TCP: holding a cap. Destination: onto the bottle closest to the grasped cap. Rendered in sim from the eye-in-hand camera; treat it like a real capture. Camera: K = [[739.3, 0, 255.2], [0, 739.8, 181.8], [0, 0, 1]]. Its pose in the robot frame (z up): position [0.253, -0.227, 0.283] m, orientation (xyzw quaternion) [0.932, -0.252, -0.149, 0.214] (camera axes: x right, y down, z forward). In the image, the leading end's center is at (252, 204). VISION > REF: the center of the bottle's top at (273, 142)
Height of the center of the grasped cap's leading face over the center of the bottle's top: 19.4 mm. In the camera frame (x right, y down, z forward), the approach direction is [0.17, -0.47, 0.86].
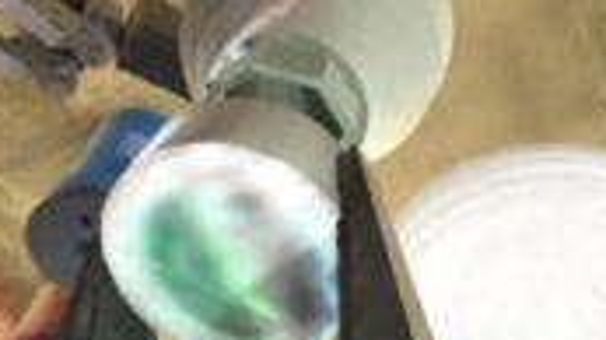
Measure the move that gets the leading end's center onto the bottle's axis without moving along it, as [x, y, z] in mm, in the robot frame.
[-0.3, -0.2, 0.0]
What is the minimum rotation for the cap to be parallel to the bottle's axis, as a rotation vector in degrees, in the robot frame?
[1, 2, 0]
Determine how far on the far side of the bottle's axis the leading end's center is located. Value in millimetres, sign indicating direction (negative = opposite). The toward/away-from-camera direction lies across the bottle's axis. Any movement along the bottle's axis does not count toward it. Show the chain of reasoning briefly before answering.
Leading end at (252, 204), bottle at (273, 142)
Gap along the axis ≈ 19.4 mm
Pushed straight on, it lands at (274, 140)
Its miss has a component of 2.1 px towards the camera
Scale that way ≈ 5.87 px/mm
Offset = 2.1 / 5.87 = 0.4 mm
So: -0.4
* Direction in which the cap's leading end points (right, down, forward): [0.21, -0.48, 0.85]
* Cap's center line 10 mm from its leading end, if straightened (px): (237, 246)
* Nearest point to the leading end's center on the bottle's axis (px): (250, 206)
